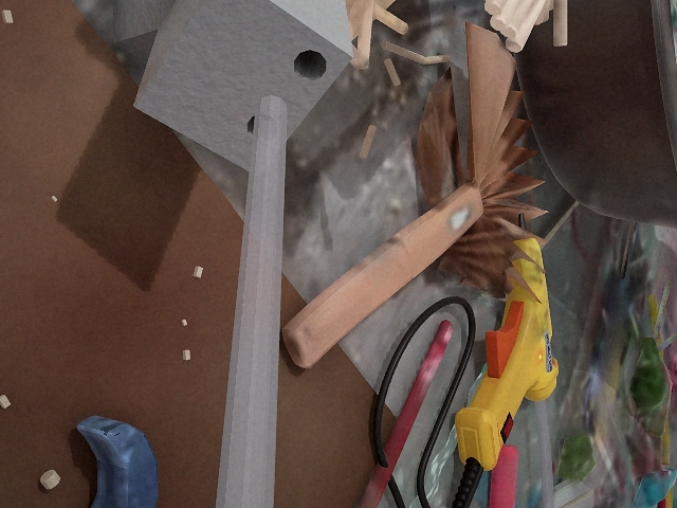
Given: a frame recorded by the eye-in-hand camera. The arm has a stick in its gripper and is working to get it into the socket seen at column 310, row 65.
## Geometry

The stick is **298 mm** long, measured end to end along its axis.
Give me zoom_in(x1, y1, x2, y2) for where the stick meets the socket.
zoom_in(210, 50, 390, 230)
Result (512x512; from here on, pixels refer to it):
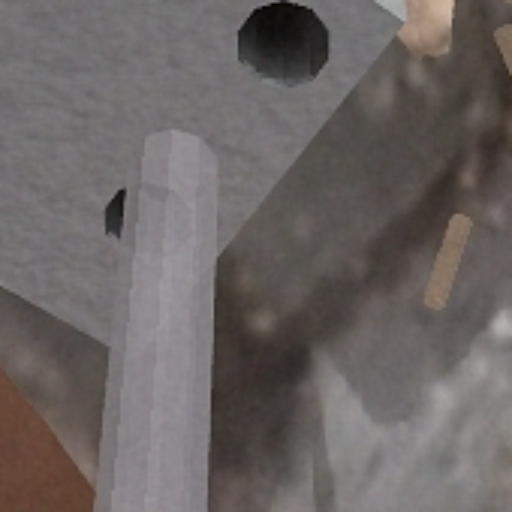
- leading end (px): [174, 168]
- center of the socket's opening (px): [283, 45]
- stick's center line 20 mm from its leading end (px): [164, 308]
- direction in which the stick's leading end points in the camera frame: [-0.04, -0.65, 0.76]
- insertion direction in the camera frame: [-0.05, -0.65, 0.76]
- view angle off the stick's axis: 29°
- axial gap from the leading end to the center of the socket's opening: 16 mm
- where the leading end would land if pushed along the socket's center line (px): [177, 75]
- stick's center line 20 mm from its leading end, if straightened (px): [168, 308]
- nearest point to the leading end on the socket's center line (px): [288, 136]

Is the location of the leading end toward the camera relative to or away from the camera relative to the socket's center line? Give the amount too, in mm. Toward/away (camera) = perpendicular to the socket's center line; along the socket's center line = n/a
3 mm away

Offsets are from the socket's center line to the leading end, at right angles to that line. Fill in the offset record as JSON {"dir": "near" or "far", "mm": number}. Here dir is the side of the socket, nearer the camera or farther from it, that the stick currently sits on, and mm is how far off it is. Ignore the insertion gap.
{"dir": "far", "mm": 3}

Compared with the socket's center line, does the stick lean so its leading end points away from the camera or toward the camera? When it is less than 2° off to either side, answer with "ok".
ok
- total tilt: 1°
